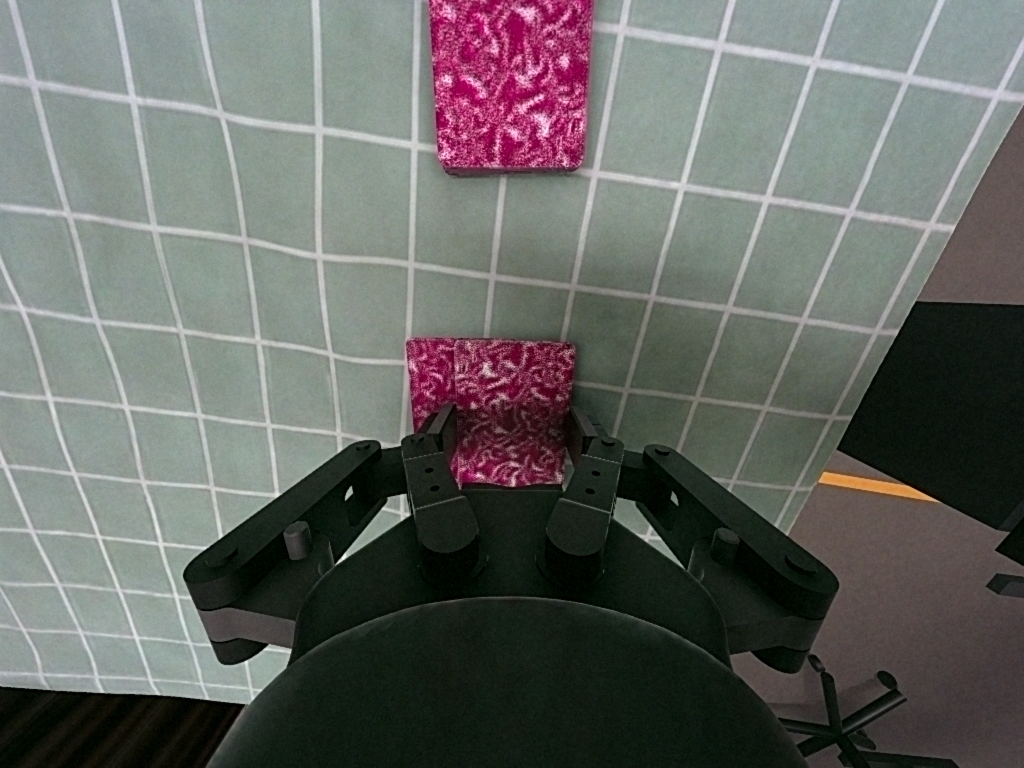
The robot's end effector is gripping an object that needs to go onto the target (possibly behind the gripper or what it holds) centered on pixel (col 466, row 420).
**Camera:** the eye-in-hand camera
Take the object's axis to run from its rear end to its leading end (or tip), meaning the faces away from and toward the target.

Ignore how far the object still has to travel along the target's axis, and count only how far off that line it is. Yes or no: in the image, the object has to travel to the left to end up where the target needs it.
Yes
